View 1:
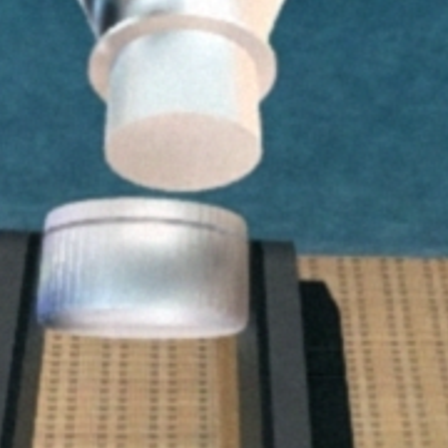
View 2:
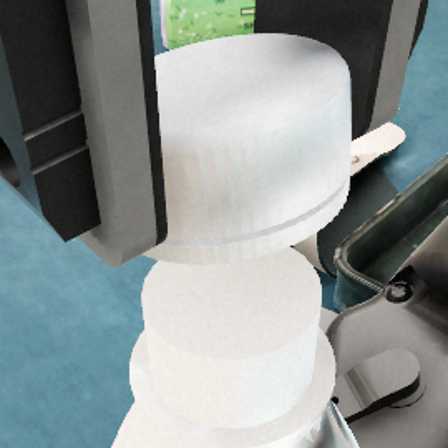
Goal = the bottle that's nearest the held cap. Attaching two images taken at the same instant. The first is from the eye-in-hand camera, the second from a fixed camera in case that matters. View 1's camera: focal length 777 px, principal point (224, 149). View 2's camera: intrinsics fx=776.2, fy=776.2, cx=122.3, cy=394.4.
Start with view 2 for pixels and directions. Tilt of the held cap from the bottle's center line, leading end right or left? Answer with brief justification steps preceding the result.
Leading end at (228, 201)
10 mm back along its center line: (218, 132)
If it were straight, that would be at (228, 139)
The difference has a component of 9.8 px left
At about 7.76 px/mm, that's 9.8 / 7.76 = 1.3 mm
Its tail end leans asin(1.3 / 10) = 7° that way, so its leading end points right
=> Right
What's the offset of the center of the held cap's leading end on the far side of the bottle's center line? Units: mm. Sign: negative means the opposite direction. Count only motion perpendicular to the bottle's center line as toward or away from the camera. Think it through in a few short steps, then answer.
View 2: leading end at (228, 201), bottle at (230, 291)
View 1: leading end at (147, 222), bottle at (183, 155)
Let g be the gap along the axis, d the offset away from view 2's camera, and s the offset to the right in view 2
s ≈ -0.2 mm
In view 2 it looks 12.4 mm out along the axis: 0.71 g + 0.71 d = 12.4
In view 1 it looks -6.0 mm across the axis (right is positive): -0.69 d - 0.72 s = -6.0
Solving: g = 8.6 mm, d = 8.9 mm
=> +8.9
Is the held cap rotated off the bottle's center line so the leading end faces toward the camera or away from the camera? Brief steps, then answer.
If it were straight, the held cap would be seen about 51° from end-on
It's seen about 62° from end-on
Its tail end leans 62 - 51 = 11° away from the camera, so its leading end points toward the camera
=> Toward
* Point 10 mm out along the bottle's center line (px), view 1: (184, 211)
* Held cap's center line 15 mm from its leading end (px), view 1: (143, 316)
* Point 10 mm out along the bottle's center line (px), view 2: (230, 236)
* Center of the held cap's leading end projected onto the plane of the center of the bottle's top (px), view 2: (228, 248)
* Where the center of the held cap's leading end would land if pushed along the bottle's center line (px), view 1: (148, 176)
